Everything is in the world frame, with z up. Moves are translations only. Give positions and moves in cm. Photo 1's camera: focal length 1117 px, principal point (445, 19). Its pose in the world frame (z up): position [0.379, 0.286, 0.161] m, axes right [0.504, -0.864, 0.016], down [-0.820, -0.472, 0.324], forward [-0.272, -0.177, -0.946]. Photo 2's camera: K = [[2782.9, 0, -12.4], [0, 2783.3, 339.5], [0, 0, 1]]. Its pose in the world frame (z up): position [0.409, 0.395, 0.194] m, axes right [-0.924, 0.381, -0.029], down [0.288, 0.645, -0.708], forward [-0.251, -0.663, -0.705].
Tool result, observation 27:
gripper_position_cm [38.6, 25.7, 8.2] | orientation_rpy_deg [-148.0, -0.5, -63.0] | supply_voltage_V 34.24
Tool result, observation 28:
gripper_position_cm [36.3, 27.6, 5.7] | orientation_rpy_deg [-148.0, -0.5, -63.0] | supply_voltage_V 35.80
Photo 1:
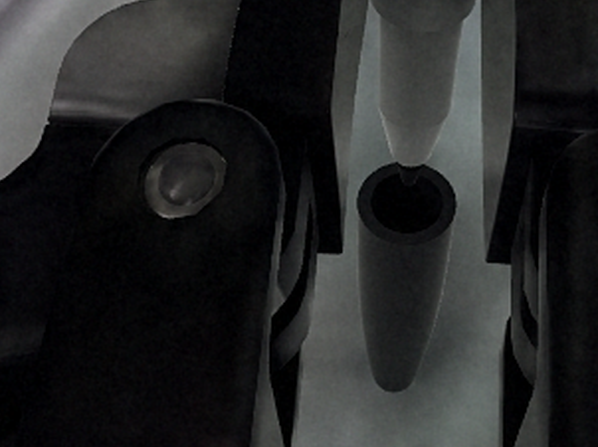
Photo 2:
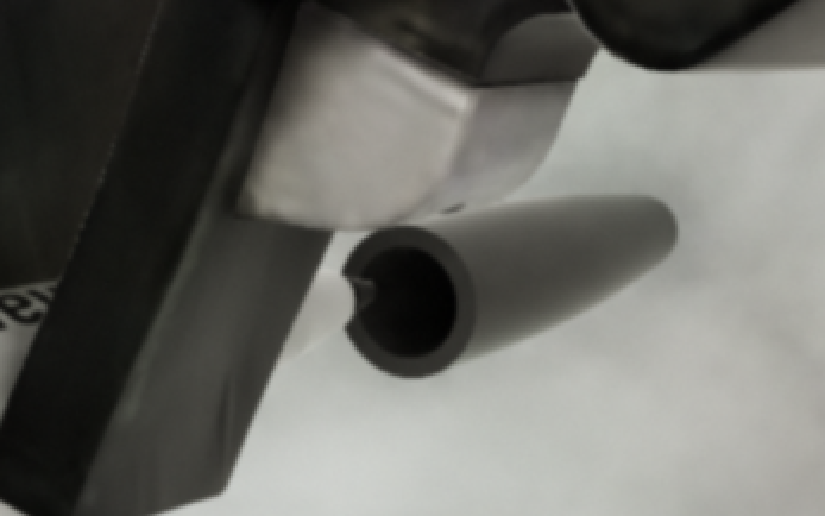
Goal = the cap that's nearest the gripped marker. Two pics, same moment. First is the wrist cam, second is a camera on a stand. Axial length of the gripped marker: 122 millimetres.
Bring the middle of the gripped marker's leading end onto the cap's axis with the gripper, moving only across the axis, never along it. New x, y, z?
[36.4, 27.6, 5.5]
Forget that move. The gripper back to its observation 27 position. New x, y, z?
[38.6, 25.7, 8.2]
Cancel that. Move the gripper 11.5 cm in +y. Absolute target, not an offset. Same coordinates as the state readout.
[36.3, 39.1, 5.7]
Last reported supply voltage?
35.80 V
